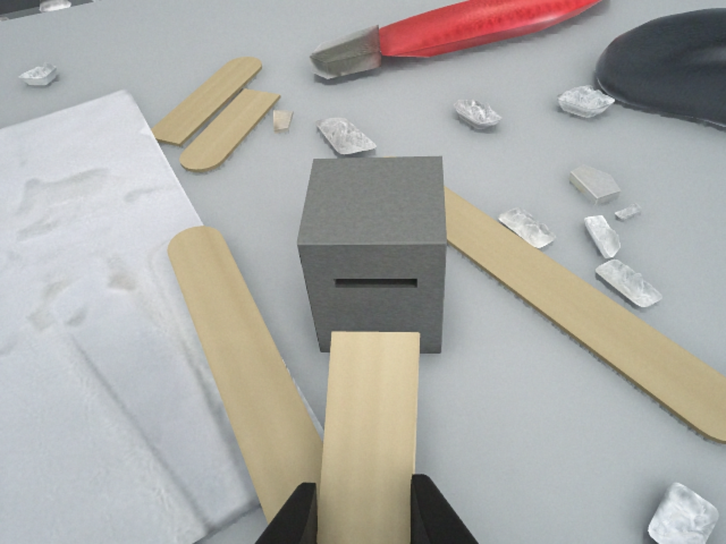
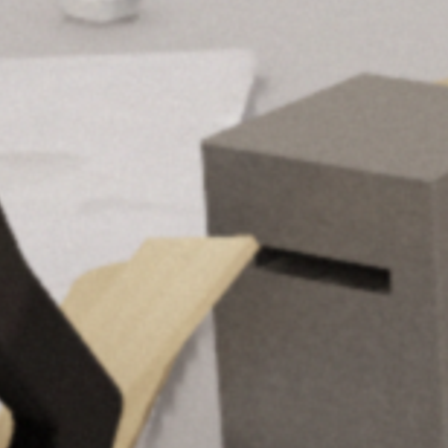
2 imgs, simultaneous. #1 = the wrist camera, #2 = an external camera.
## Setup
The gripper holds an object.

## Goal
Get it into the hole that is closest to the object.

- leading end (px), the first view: (374, 332)
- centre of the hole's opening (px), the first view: (375, 283)
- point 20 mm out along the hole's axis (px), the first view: (371, 348)
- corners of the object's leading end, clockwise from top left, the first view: (331, 331), (417, 332), (420, 333), (334, 332)
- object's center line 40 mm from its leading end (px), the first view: (363, 538)
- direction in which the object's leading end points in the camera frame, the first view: [0.06, -0.97, 0.24]
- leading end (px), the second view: (202, 242)
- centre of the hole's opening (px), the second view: (321, 269)
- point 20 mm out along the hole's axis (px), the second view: (216, 319)
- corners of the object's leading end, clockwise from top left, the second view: (147, 237), (252, 236), (259, 246), (154, 247)
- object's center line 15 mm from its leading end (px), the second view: (128, 334)
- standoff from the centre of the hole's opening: 23.3 mm
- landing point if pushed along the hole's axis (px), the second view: (326, 187)
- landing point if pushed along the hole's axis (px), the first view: (379, 253)
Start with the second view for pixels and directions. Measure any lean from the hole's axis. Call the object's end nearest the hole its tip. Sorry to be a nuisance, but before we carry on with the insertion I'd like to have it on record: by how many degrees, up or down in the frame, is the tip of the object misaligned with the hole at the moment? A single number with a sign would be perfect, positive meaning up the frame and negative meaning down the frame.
+24°
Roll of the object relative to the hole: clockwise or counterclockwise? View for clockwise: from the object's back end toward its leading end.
counterclockwise
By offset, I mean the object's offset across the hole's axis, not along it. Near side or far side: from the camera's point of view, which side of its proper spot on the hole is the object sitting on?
Near side
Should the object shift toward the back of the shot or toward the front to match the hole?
Toward the back
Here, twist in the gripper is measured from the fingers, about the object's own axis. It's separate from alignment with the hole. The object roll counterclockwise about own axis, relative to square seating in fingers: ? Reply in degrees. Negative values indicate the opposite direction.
20
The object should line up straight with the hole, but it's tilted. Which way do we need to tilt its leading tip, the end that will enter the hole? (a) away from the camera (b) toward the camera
a
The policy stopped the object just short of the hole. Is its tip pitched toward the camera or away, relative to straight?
Its tip is pitched toward the camera.
